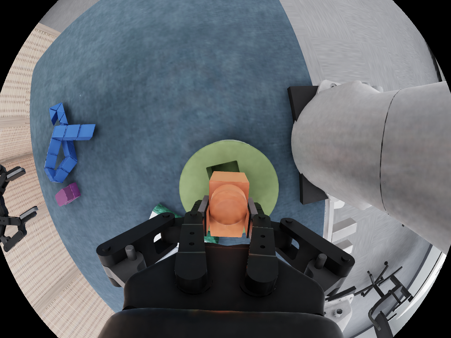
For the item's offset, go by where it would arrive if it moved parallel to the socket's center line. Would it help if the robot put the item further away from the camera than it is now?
No
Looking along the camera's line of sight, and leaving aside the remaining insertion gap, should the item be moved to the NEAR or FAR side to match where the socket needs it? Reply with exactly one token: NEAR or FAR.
NEAR
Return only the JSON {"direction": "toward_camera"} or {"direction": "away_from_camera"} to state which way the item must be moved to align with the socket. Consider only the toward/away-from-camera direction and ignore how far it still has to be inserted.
{"direction": "toward_camera"}
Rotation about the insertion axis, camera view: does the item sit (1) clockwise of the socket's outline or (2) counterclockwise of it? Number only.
1
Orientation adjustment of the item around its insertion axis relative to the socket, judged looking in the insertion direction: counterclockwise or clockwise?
counterclockwise
